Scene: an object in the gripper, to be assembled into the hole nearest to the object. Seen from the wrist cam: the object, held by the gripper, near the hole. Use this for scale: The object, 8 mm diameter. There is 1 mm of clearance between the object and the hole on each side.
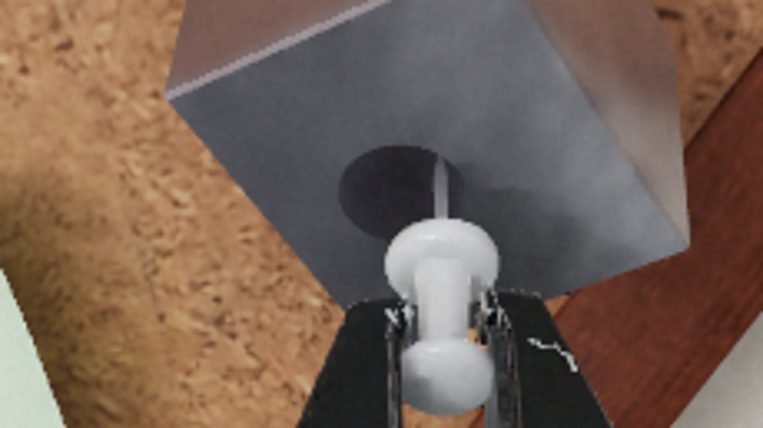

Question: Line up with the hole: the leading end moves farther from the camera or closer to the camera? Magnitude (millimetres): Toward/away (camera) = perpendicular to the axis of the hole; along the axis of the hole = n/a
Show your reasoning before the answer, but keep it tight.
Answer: Leading end at (439, 153), hole at (402, 195)
Gap along the axis ≈ 0.0 mm
Pushed straight in, it lands at (439, 153)
Its miss has a component of 44.3 px closer to the camera
Scale that way ≈ 9.91 px/mm
Offset = 44.3 / 9.91 = 4.5 mm
Final answer: farther, 4.5 mm
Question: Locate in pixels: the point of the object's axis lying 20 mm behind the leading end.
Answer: (444, 346)
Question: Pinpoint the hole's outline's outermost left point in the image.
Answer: (337, 190)
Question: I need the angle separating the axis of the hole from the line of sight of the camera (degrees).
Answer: 42°
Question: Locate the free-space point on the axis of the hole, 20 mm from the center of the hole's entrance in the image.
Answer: (386, 387)
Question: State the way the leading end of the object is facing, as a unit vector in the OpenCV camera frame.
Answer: [0.00, -0.68, 0.73]
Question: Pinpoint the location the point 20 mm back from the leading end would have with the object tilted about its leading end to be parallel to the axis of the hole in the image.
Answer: (427, 346)
